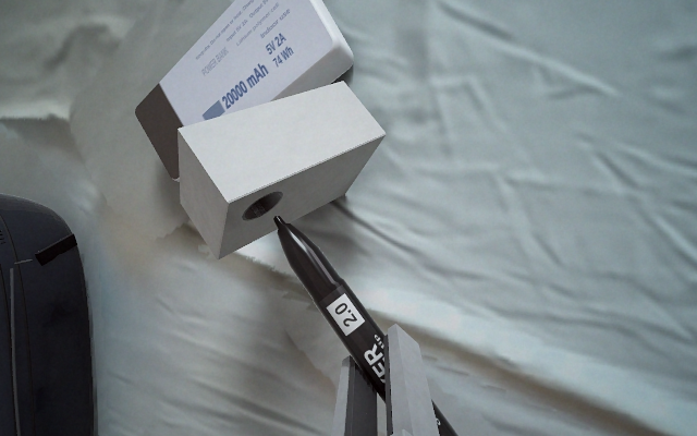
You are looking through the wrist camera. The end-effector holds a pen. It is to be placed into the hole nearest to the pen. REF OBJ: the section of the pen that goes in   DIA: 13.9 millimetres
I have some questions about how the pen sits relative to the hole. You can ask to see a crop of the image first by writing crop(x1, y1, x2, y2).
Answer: crop(190, 120, 390, 320)
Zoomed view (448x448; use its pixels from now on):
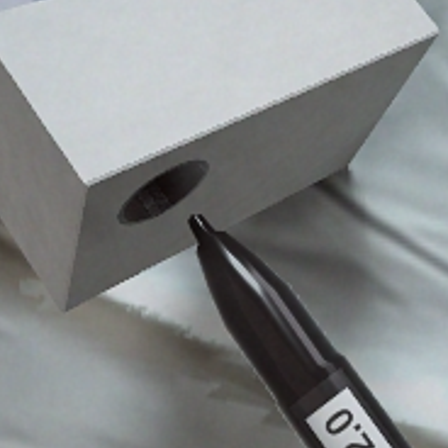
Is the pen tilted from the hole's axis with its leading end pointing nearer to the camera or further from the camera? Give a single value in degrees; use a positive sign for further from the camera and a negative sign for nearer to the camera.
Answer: 0
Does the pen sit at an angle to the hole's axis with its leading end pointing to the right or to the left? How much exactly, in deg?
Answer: 1 degree left
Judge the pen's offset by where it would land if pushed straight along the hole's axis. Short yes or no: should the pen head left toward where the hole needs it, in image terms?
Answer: Yes
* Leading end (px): [190, 214]
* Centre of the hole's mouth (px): [164, 193]
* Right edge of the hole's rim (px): [203, 166]
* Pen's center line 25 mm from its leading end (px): [268, 322]
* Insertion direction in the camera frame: [-0.59, -0.79, 0.18]
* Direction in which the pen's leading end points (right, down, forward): [-0.60, -0.78, 0.18]
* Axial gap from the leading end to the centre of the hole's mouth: 6.3 mm
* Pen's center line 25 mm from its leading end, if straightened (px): [267, 323]
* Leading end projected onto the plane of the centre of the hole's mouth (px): [172, 187]
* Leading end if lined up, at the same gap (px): [182, 219]
